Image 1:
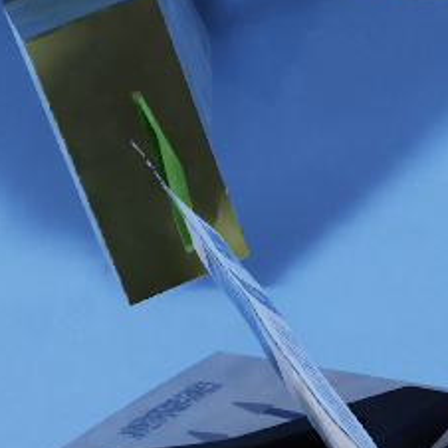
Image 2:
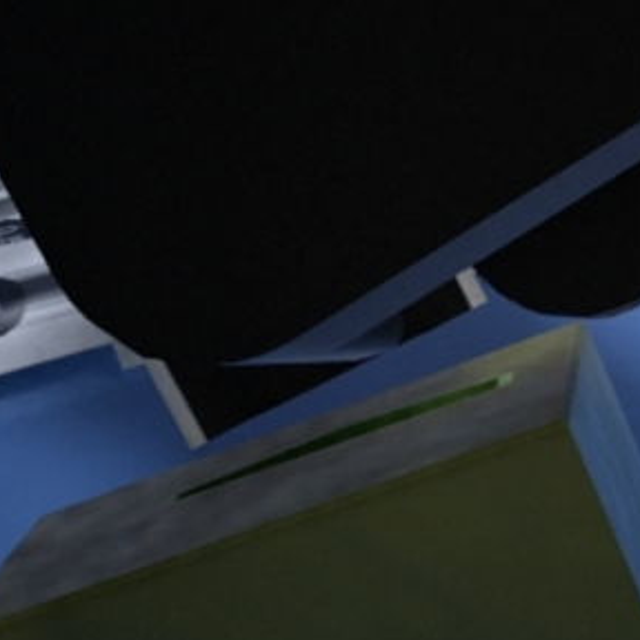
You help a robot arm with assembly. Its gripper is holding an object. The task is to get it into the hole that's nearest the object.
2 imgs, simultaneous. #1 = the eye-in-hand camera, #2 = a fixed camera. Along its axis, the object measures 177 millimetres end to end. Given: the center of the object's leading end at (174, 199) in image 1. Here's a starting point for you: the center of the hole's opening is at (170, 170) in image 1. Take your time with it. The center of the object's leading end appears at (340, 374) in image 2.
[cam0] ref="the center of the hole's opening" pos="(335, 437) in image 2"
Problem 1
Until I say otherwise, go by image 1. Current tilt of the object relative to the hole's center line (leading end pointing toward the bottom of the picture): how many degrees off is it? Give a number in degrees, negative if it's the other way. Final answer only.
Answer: 3.0
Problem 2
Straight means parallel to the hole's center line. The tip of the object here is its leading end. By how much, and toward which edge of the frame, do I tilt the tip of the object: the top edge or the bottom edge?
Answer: 3.0° toward the top edge
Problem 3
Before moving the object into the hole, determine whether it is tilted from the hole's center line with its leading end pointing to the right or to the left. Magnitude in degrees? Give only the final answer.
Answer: 1.2 degrees right
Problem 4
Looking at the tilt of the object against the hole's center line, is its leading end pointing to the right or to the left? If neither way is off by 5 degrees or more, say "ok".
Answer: ok
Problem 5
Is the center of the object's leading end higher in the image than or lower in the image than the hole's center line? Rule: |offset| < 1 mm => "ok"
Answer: lower
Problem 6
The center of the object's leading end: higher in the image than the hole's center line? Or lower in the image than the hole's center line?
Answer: lower
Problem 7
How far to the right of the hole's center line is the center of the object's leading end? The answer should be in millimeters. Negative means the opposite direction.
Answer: -1
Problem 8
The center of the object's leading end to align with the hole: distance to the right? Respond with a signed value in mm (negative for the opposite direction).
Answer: 1
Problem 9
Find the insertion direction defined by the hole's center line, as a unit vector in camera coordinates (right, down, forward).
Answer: [-0.26, -0.35, 0.90]
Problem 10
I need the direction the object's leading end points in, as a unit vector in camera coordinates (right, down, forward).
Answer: [-0.24, -0.30, 0.92]
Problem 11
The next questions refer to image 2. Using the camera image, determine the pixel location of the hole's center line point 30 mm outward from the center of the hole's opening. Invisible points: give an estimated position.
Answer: (174, 89)
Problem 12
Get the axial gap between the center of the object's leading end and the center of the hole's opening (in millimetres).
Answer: 5
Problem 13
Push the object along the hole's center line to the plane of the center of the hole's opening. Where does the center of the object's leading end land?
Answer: (366, 432)
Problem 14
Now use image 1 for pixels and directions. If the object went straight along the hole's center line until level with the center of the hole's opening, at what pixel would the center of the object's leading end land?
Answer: (167, 189)
